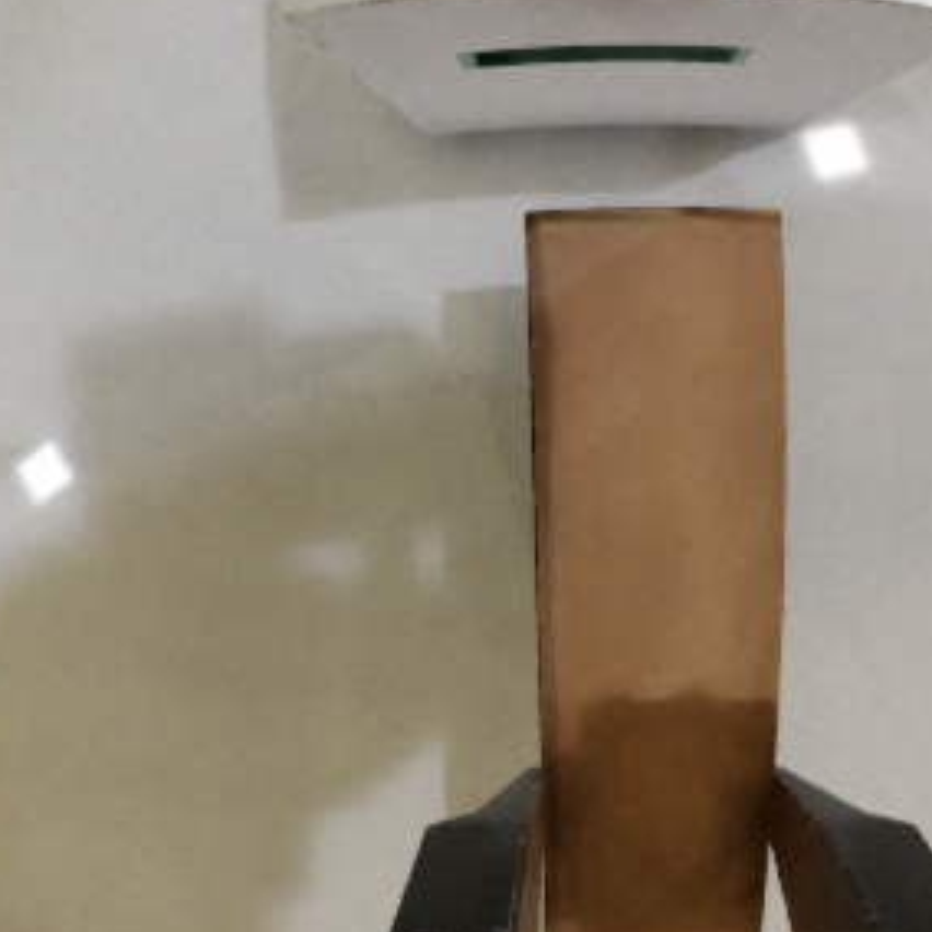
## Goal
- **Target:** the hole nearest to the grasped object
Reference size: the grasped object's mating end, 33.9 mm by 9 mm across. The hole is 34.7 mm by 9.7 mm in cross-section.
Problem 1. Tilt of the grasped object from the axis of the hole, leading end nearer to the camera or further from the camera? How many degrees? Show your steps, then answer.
If it were straight, the grasped object would be seen about 86° from end-on
It's seen about 72° from end-on
Its rear end leans 86 - 72 = 14° nearer to the camera, so its leading end points further from the camera
So: 14° further
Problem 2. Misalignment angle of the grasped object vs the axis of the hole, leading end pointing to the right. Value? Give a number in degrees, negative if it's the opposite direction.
0
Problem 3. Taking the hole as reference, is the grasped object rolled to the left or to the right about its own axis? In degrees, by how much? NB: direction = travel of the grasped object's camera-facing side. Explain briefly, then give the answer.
Across its leading end, its midline runs from (526, 212) to (773, 218)
Matched to the hole, that would run from (526, 213) to (774, 217)
So it's rolled about 2° to the right
So: 2° right
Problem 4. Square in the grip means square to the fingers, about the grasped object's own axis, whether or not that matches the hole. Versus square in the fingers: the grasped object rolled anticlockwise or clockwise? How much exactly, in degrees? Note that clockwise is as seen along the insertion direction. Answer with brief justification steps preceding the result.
Across its leading end, its midline runs from (526, 212) to (773, 218)
Square in the fingers, that would run from (526, 213) to (774, 217)
So it's rolled about 2° clockwise
So: 2° clockwise
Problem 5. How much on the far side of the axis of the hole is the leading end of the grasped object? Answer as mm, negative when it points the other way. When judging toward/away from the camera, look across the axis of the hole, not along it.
-0.2
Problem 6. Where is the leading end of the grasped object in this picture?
(651, 211)
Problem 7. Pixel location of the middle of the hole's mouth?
(604, 53)
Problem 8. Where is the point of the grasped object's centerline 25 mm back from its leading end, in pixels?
(657, 381)
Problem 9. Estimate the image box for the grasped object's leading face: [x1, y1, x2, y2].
[525, 202, 781, 226]
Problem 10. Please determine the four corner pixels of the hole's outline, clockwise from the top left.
(469, 53), (740, 48), (729, 63), (477, 67)
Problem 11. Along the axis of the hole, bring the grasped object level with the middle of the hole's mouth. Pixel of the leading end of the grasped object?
(643, 52)
